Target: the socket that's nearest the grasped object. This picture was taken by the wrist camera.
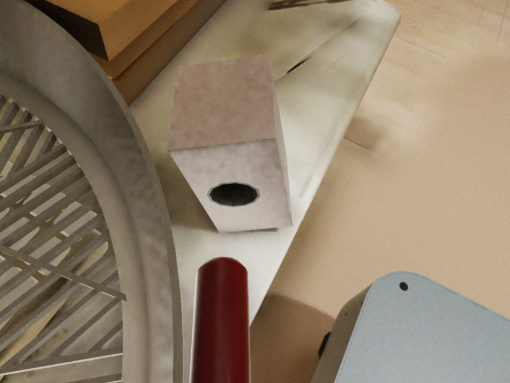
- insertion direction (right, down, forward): [-0.03, -0.84, 0.54]
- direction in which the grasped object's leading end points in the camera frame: [-0.03, -0.81, 0.58]
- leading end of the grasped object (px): (222, 263)

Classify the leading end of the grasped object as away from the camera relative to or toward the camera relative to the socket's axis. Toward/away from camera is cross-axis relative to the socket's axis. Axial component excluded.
away
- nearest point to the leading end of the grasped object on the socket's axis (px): (233, 261)
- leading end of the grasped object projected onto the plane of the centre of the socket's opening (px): (223, 196)
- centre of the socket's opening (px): (233, 195)

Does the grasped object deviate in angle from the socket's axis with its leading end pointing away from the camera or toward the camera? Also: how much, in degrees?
away, 3 degrees

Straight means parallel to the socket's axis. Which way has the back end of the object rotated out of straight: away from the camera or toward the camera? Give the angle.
Toward the camera, 3°

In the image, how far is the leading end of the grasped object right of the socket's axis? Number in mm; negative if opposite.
-4.5

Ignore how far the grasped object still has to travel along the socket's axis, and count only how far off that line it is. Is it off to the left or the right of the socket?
left
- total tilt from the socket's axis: 3 degrees
